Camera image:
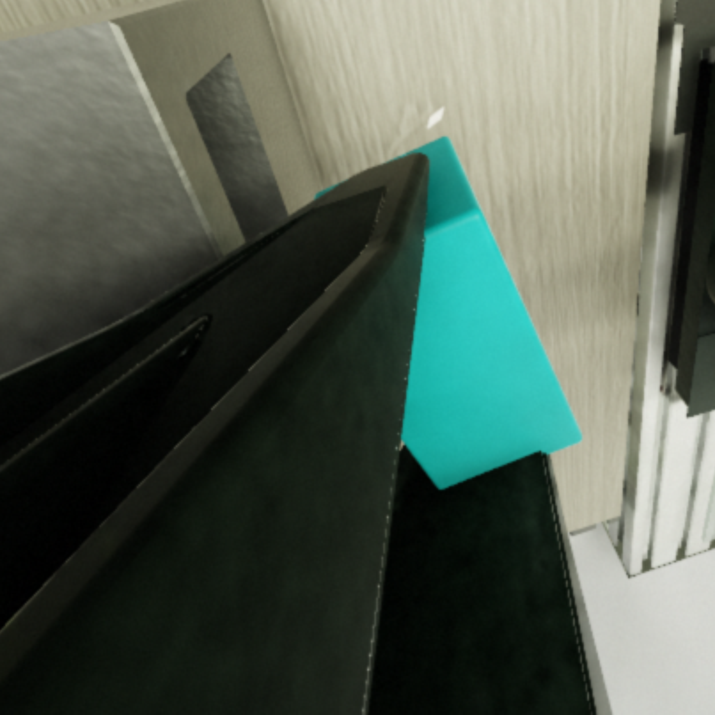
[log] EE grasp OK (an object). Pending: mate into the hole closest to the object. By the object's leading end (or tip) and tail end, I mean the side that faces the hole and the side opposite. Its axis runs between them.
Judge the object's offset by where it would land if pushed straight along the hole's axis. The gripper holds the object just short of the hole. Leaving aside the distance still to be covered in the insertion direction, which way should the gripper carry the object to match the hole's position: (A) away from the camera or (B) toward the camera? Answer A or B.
A

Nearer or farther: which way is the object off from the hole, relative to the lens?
Nearer

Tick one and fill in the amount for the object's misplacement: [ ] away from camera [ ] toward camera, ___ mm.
Toward camera, 5 mm

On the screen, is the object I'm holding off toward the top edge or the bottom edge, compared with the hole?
bottom

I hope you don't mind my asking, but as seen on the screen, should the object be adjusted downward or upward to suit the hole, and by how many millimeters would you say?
Upward, 29 mm

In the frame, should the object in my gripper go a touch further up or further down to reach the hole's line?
up

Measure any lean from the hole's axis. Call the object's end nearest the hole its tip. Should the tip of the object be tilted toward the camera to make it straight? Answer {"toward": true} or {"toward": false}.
{"toward": true}

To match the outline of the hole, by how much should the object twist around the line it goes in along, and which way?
Anticlockwise, 2°.

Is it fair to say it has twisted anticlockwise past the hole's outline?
No

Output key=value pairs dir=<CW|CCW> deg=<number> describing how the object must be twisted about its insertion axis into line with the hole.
dir=CCW deg=2

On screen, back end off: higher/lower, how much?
Higher, 8°

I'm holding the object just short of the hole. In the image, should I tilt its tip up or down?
Up
